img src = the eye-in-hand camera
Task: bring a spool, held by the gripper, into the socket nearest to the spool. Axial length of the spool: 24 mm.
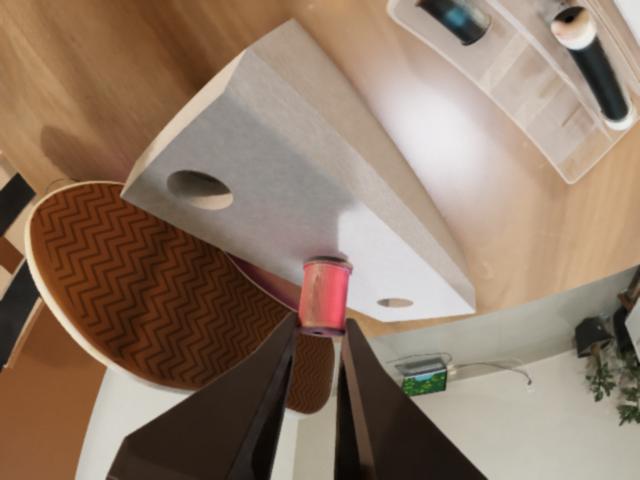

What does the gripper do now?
Shift the spool 7.5 mm away from the camera. Then guide it straight in.
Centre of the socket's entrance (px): [328, 265]
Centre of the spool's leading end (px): [327, 268]
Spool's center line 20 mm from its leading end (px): [321, 322]
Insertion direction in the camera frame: [0.11, -0.89, 0.43]
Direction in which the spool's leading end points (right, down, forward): [0.12, -0.90, 0.42]
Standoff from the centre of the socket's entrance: 3.9 mm
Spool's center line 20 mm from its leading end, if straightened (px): [321, 322]
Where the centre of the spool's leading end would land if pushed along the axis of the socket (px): [328, 258]
